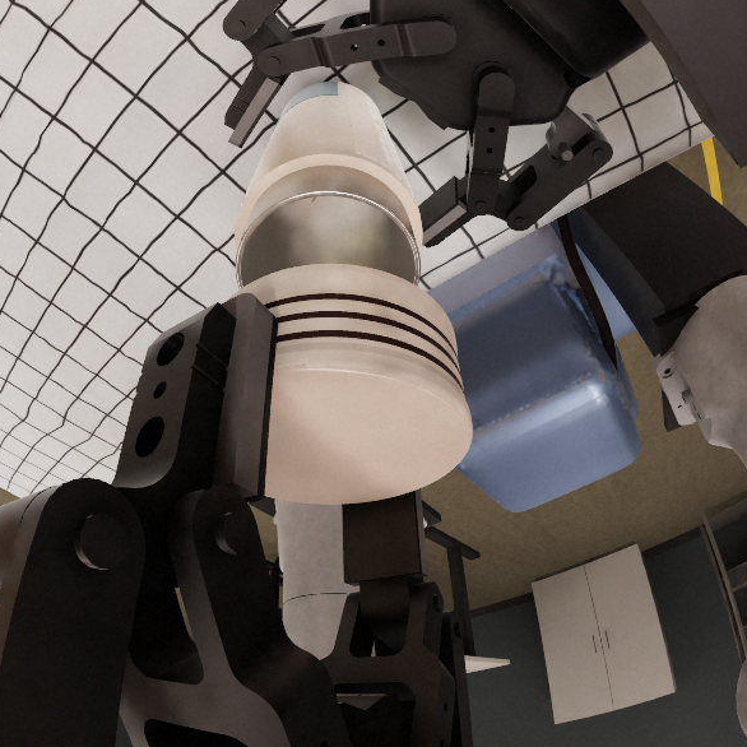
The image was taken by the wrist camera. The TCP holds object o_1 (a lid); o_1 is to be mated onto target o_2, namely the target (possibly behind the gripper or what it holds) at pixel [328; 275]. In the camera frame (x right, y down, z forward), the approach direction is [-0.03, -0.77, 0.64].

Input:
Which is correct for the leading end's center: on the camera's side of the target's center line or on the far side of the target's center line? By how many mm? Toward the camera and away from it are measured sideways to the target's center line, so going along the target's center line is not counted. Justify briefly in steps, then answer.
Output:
Leading end at [331, 360], target at [328, 275]
Gap along the axis ≈ 30.3 mm
Pushed straight on, it lands at [331, 291]
Its miss has a component of 15.3 px away from the camera
Scale that way ≈ 2.74 px/mm
Offset = 15.3 / 2.74 = 5.6 mm
=> far side, 5.6 mm

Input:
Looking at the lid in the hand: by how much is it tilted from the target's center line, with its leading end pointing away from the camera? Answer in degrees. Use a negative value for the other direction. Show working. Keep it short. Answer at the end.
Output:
If it were straight, the lid would be seen about 44° from end-on
It's seen about 51° from end-on
Its back end leans 51 - 44 = 7° away from the camera, so its leading end points towards the camera
=> -7

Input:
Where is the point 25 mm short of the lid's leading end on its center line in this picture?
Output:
[330, 448]

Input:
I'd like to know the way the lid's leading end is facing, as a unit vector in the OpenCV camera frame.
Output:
[-0.02, -0.84, 0.54]

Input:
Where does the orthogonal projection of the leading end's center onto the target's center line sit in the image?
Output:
[327, 344]

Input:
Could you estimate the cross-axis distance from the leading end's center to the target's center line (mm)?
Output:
5.7 mm
